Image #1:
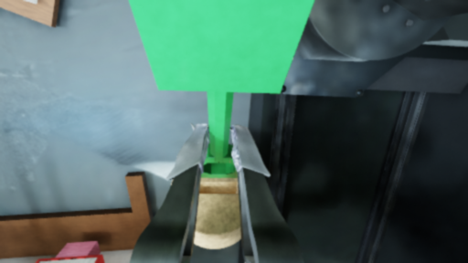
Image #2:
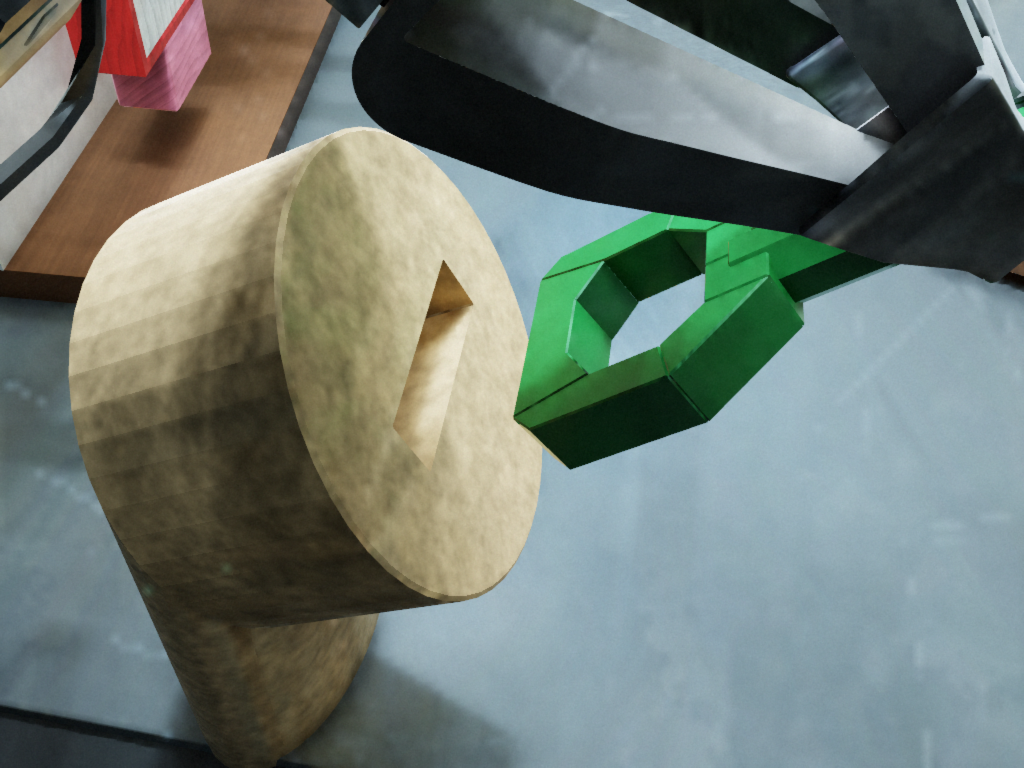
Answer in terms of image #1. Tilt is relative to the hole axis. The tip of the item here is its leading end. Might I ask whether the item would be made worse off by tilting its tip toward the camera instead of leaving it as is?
No

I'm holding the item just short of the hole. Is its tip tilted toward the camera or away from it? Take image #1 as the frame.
Away from the camera.

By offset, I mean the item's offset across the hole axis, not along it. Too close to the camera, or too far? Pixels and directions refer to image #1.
Too far.

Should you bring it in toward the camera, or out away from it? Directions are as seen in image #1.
In toward the camera

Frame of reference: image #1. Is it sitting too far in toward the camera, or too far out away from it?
Too far out away from it

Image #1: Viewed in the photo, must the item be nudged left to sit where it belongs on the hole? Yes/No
Yes

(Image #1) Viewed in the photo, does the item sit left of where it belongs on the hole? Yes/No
No

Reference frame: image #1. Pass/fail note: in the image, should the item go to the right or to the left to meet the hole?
To the left
